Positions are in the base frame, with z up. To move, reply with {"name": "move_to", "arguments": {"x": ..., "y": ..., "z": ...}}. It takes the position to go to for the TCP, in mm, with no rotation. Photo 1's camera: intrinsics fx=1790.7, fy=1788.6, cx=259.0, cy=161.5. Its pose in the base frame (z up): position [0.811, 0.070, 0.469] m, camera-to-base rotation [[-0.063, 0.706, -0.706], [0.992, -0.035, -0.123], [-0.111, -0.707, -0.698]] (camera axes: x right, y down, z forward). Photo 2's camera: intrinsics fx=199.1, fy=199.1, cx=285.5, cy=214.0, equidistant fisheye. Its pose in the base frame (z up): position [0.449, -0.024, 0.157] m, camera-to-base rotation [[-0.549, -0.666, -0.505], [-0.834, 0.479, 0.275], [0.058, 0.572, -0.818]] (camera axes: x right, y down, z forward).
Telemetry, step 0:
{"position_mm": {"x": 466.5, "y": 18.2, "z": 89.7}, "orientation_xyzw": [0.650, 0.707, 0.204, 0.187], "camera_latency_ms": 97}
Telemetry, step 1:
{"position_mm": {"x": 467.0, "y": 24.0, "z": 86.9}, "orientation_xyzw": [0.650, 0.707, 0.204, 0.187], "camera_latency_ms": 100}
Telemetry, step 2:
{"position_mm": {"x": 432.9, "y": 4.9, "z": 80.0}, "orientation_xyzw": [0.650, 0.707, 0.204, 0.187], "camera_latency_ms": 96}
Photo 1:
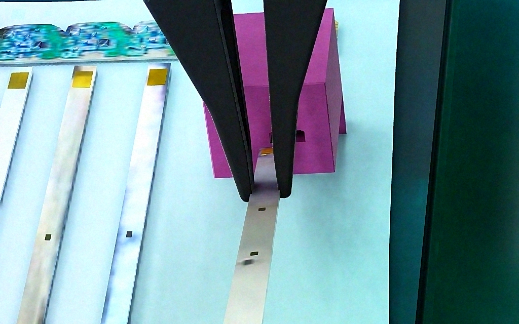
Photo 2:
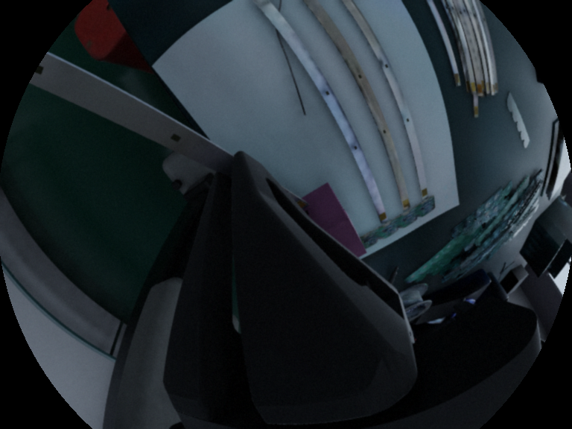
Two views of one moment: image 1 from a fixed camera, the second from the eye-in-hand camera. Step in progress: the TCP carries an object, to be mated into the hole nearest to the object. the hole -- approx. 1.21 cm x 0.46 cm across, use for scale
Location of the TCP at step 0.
{"x": 466.5, "y": 18.2, "z": 89.7}
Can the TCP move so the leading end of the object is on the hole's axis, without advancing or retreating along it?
{"name": "move_to", "arguments": {"x": 432.3, "y": 9.6, "z": 82.5}}
